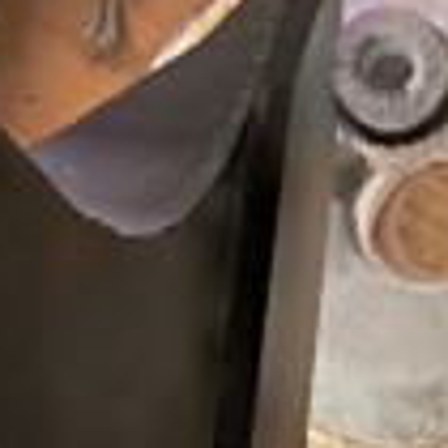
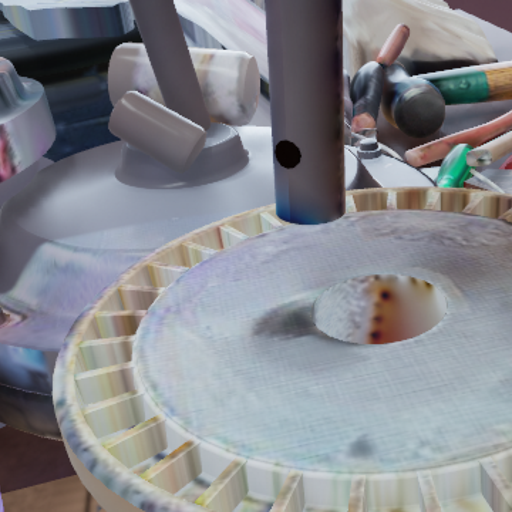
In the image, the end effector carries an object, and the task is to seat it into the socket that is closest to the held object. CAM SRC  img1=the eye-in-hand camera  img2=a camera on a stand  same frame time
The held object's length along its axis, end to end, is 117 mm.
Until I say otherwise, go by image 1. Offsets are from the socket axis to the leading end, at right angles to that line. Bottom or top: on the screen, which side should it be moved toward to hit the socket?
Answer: bottom

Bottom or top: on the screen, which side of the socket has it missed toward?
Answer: top

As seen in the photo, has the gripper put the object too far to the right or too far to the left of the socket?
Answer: It has put it too far to the left.

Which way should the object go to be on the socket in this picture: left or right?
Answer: right

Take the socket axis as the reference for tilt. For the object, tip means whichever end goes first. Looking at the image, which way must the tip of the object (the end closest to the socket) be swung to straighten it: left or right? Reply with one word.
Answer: right

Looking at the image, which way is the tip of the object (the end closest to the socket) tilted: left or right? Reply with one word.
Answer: left
